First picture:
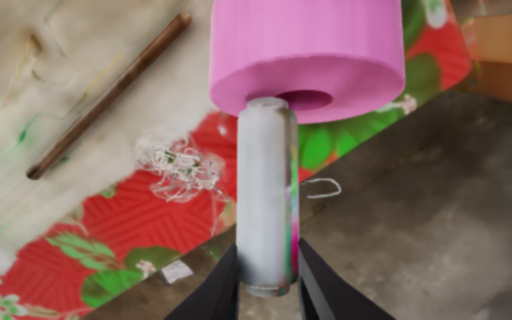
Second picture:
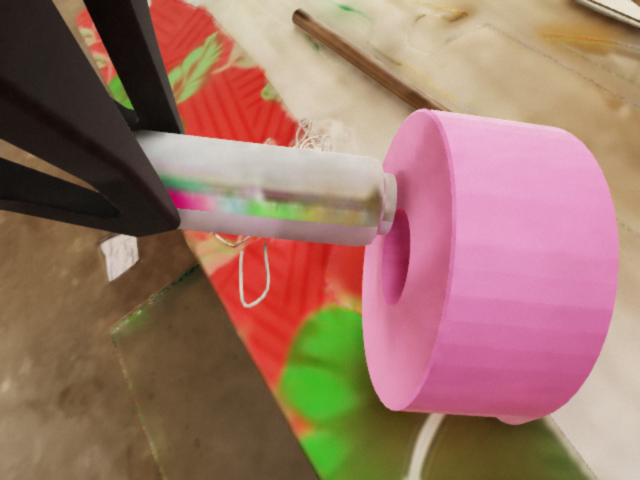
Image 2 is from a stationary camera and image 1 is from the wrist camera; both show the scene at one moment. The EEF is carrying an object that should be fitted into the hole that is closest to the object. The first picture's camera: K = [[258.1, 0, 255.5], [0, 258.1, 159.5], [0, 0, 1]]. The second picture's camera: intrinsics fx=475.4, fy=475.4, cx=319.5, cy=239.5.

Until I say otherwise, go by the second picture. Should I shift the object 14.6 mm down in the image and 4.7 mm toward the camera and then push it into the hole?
Yes. It's already straight, so go ahead.
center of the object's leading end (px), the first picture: [267, 104]
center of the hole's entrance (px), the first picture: [301, 101]
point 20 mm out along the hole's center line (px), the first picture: [301, 145]
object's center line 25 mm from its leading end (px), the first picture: [267, 161]
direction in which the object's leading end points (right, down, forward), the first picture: [0.00, -0.99, 0.10]
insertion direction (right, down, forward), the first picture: [0.01, -0.99, 0.11]
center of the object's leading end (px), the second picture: [388, 204]
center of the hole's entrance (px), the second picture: [394, 257]
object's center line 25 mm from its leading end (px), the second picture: [302, 195]
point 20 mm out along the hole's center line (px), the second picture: [324, 249]
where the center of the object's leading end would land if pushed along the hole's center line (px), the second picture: [395, 205]
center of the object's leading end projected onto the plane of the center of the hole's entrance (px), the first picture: [267, 99]
